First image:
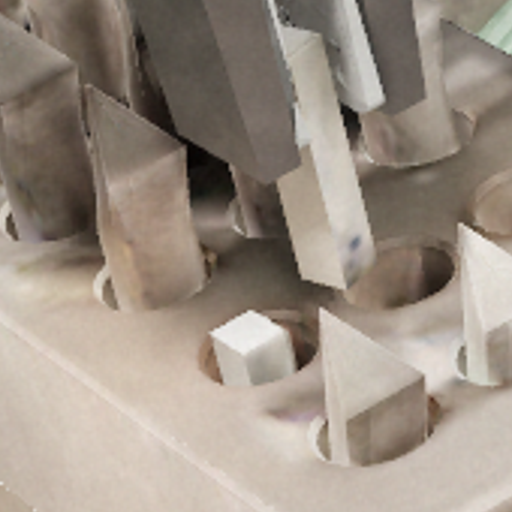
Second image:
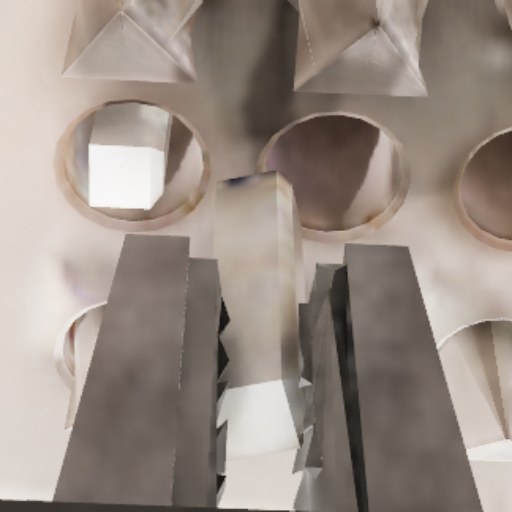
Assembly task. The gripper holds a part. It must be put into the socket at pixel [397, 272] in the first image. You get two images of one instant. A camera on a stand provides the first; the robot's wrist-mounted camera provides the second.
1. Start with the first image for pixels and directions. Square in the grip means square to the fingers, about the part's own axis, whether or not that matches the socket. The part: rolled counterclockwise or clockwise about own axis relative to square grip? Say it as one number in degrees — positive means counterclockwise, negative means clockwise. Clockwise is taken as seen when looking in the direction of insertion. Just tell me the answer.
16
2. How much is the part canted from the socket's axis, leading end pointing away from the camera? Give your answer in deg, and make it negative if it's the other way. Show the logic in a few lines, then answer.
Leading end at (342, 268)
20 mm back along its center line: (299, 97)
If it were straight, that would be at (300, 99)
The difference has a component of 2.4 px farther from the camera
At about 5.06 px/mm, that's 2.4 / 5.06 = 0.5 mm
Its rear end leans asin(0.5 / 20) = 1° that way, so its leading end points closer to the camera
Answer: -1
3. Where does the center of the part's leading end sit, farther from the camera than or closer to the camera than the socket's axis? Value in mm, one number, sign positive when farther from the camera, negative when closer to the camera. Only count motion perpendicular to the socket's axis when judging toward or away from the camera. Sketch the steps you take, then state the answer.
The first image: leading end at (342, 268), socket at (397, 272)
The second image: leading end at (260, 205), socket at (332, 179)
Let g be the gap along the axis, d the offset away from the first image's camera, and s the offset to the right in the first image
s ≈ -5.2 mm
In the first image it looks 1.6 mm out along the axis: 0.85 g + 0.53 d = 1.6
In the second image it looks 1.7 mm out along the axis: 0.54 g - 0.69 d + 0.49 s = 1.7
Solving: g = 3.8 mm, d = -3.1 mm
Answer: -3.1
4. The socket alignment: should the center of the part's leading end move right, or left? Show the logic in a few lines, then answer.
Leading end at (342, 268), socket at (397, 272)
Gap along the axis ≈ 3.9 mm
Pushed straight in, it lands at (351, 301)
Its miss has a component of 51.7 px left
Scale that way ≈ 9.95 px/mm
Offset = 51.7 / 9.95 = 5.2 mm
Answer: Right
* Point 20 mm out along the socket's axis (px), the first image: (356, 105)
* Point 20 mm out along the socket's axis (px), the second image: (342, 326)
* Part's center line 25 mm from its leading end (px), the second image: (261, 403)
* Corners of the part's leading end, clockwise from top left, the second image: (216, 181), (288, 167), (303, 228), (233, 241)
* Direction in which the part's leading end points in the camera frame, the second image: [-0.02, -0.49, 0.87]
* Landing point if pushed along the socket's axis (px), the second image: (260, 179)
